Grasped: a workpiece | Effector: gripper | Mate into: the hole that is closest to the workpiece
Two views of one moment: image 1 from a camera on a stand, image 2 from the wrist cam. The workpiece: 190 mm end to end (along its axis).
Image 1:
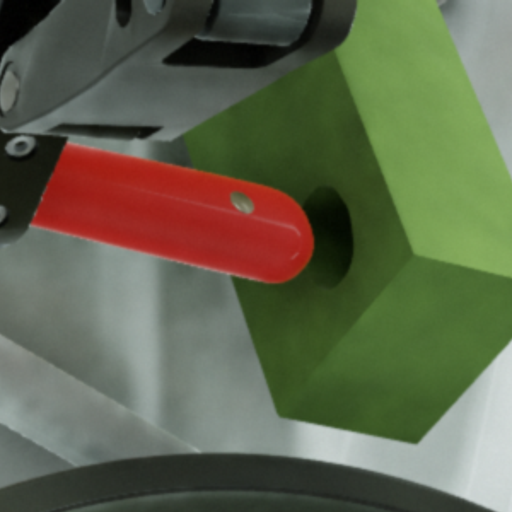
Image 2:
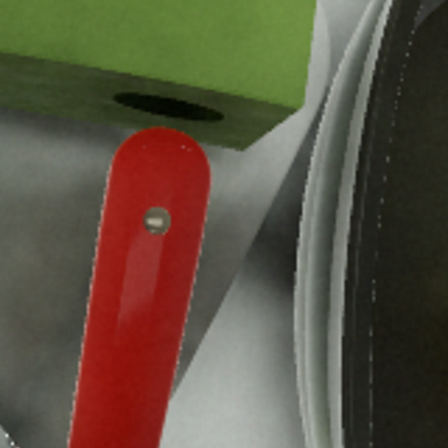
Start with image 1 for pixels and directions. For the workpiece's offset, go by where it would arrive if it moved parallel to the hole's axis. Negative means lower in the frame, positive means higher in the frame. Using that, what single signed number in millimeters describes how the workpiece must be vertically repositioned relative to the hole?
+2 mm
